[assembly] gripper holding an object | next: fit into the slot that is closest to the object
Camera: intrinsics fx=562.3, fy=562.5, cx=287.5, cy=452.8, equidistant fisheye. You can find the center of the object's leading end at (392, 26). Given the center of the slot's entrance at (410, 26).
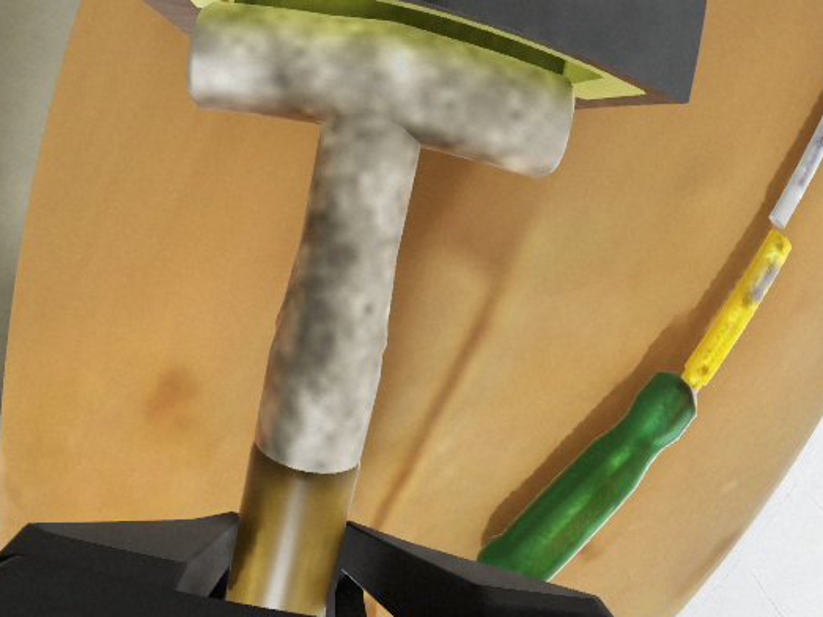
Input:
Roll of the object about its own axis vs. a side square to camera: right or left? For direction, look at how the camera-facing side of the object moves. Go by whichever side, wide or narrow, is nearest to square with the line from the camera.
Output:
Right
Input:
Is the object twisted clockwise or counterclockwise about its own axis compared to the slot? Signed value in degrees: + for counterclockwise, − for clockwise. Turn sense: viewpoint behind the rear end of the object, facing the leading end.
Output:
1
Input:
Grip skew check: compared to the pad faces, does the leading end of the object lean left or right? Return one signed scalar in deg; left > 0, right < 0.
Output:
1
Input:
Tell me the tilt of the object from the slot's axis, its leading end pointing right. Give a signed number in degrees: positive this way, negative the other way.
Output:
-1
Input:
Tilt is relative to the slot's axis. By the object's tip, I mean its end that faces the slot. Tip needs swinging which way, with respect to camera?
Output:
Toward the camera.
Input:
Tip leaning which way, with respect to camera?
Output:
Away from the camera.
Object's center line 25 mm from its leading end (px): (366, 159)
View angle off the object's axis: 73 degrees
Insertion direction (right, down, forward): [0.18, -0.84, -0.51]
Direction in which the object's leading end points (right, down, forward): [0.17, -0.87, -0.47]
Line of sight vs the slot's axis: 75 degrees
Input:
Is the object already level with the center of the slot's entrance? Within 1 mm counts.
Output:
Yes
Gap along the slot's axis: 0.7 mm
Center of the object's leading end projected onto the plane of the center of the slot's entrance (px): (392, 22)
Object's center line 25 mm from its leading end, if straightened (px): (364, 158)
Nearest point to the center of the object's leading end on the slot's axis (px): (410, 30)
